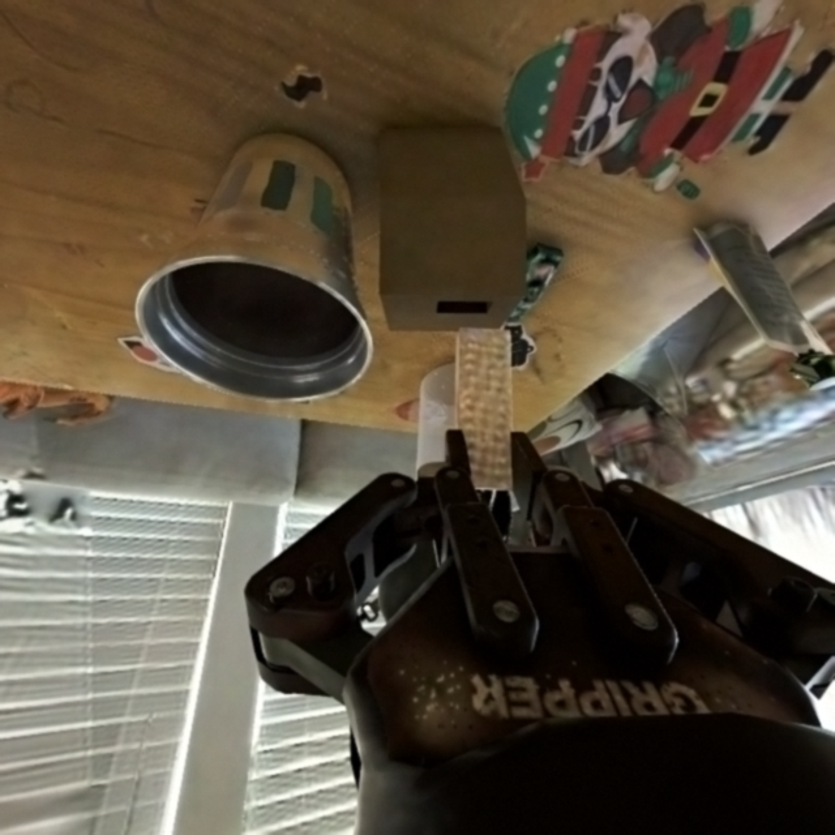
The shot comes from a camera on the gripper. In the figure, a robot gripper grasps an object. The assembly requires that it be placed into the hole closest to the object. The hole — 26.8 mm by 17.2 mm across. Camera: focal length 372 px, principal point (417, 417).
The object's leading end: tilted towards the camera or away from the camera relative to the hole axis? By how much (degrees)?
away, 10°
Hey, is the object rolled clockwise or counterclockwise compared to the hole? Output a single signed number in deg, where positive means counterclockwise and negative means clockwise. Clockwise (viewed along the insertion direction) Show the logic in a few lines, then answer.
Across its leading end, its midline runs from (457, 333) to (506, 336)
Matched to the hole, that would run from (457, 333) to (506, 335)
So it's rolled about 1° clockwise
Answer: -1
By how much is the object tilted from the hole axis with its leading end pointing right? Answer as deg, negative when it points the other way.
0
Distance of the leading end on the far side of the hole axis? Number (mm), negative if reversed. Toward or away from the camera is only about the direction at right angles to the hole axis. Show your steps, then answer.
Leading end at (482, 334), hole at (463, 307)
Gap along the axis ≈ 14.4 mm
Pushed straight in, it lands at (482, 306)
Its miss has a component of 0.8 px towards the camera
Scale that way ≈ 0.69 px/mm
Offset = 0.8 / 0.69 = 1.2 mm
Answer: -1.2
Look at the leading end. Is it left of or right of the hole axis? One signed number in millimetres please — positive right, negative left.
9.2
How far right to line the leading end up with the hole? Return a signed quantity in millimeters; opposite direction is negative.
-9.2
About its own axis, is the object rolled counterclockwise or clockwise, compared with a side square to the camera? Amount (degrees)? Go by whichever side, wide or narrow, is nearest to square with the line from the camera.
clockwise, 11°
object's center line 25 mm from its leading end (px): (482, 383)
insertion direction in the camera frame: [0.01, -1.00, 0.05]
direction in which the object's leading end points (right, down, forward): [0.04, -0.97, 0.22]
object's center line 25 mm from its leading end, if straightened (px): (482, 385)
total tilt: 10°
